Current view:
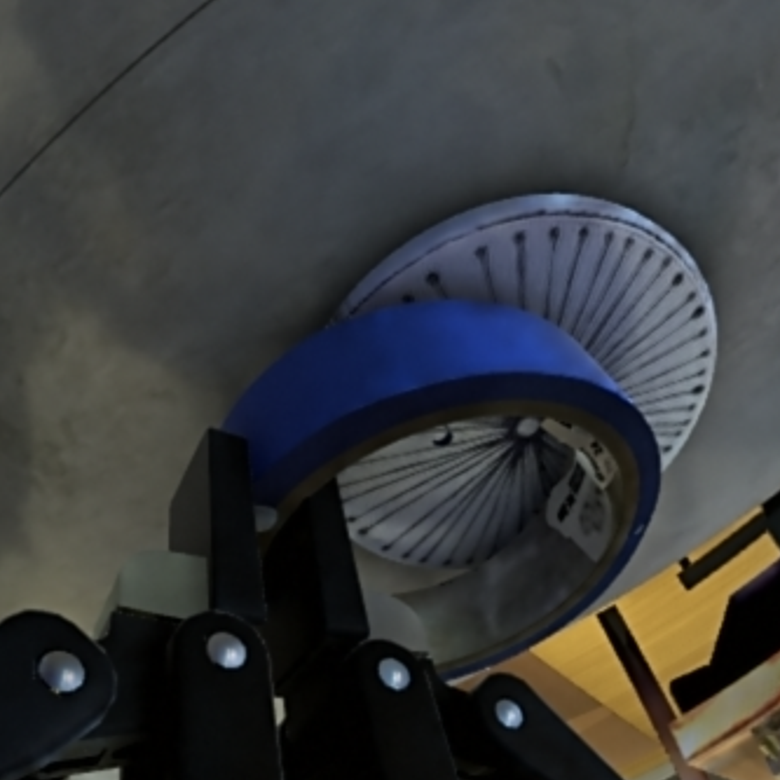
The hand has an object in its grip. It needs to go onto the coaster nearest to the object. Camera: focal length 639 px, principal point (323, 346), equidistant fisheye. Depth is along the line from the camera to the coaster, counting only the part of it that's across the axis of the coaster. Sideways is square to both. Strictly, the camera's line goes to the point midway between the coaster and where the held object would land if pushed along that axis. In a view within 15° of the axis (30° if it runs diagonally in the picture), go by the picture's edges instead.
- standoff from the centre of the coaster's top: 3.8 mm
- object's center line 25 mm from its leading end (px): (449, 574)
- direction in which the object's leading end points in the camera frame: [-0.17, -0.50, 0.85]
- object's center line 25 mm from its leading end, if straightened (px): (442, 576)
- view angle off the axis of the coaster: 46 degrees
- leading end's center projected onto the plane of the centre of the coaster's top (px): (411, 477)
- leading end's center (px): (415, 489)
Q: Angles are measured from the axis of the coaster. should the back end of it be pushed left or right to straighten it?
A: left
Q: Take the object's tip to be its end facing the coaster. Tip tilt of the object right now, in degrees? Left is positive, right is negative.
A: +3°
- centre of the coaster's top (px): (530, 424)
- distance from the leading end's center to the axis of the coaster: 29.6 mm
